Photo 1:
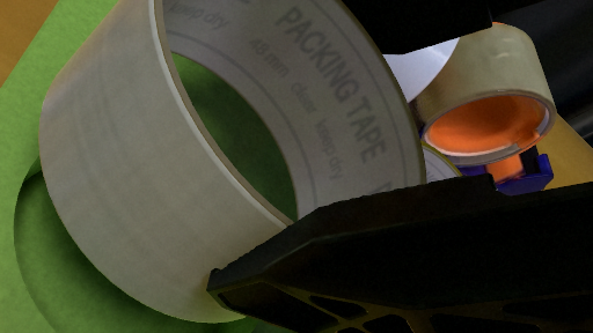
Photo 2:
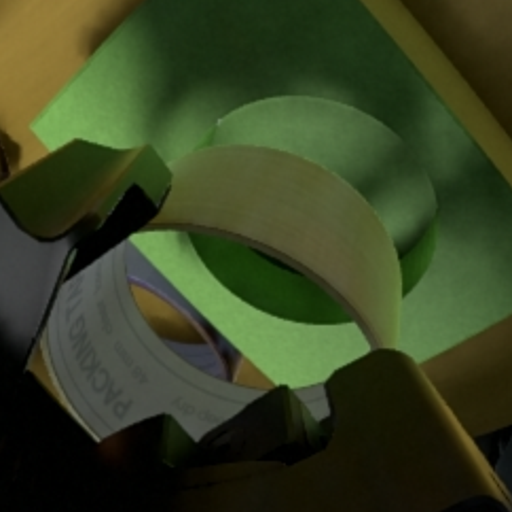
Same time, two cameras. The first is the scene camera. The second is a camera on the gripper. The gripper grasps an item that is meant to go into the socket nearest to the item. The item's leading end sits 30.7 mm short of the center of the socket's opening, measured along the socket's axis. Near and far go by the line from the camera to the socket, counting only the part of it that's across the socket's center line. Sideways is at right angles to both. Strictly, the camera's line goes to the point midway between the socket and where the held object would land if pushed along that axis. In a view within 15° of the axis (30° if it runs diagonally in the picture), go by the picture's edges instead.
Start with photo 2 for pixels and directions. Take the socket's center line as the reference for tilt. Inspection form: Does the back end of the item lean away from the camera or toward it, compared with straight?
The back end leans 5° toward the camera.
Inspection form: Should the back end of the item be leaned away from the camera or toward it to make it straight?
The back end should be leaned 5° away from the camera.
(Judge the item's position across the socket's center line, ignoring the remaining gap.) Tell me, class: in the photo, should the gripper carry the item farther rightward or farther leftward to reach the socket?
It should carry it farther rightward.
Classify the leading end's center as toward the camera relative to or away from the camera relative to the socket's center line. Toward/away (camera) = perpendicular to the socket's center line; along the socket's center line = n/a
Away
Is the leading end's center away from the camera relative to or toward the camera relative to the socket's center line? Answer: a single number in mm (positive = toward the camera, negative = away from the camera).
-5.2
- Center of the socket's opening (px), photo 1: (161, 235)
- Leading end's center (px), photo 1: (193, 170)
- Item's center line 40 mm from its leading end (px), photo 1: (299, 93)
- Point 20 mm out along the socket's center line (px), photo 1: (194, 209)
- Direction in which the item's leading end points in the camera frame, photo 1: [-0.69, 0.43, 0.58]
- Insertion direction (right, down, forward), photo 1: [-0.62, 0.44, 0.65]
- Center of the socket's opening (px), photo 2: (305, 222)
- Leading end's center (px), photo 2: (253, 283)
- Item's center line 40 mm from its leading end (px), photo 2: (210, 373)
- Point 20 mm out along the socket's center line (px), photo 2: (290, 257)
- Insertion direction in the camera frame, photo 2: [0.23, -0.33, 0.92]
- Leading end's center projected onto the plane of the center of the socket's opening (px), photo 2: (280, 226)
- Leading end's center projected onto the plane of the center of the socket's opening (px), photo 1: (141, 215)
